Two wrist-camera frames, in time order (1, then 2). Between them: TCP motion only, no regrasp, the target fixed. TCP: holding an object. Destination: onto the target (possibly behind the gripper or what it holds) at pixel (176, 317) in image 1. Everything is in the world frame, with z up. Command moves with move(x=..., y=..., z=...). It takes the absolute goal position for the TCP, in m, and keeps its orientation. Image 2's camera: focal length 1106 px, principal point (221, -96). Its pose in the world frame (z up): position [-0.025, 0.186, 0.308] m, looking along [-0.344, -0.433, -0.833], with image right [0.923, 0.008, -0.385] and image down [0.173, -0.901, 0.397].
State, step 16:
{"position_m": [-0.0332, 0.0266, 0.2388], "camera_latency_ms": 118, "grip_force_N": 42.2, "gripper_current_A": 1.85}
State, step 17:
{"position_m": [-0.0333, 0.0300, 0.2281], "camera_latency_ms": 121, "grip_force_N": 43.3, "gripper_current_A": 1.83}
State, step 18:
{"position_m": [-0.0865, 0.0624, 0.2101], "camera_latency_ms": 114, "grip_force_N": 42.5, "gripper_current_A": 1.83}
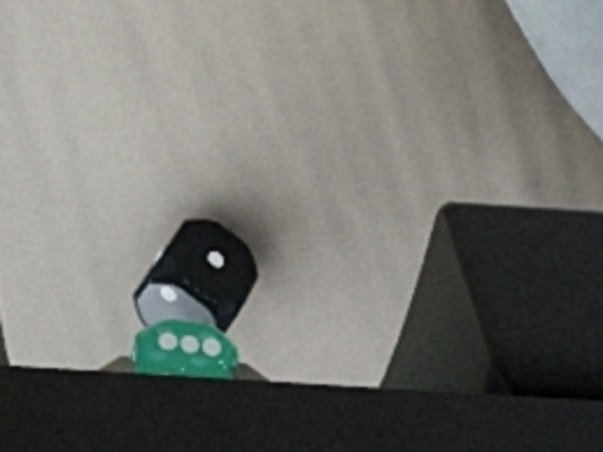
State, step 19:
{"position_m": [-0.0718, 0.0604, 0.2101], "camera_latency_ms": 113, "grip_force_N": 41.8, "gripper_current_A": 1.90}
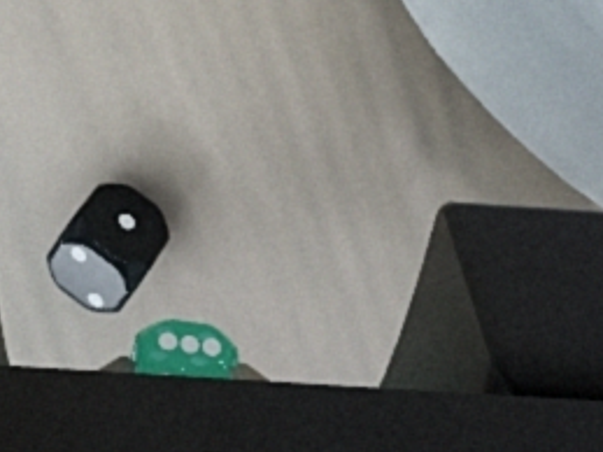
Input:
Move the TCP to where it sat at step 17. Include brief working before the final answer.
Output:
Now at [-0.0718, 0.0604, 0.2101]
Move by [0.0385, -0.0304, 0.0180]
x: -0.0718 + 0.0385 = -0.0333
y: 0.0604 - 0.0304 = 0.0300
z: 0.2101 + 0.0180 = 0.2281
So: move(x=-0.0333, y=0.0300, z=0.2281)
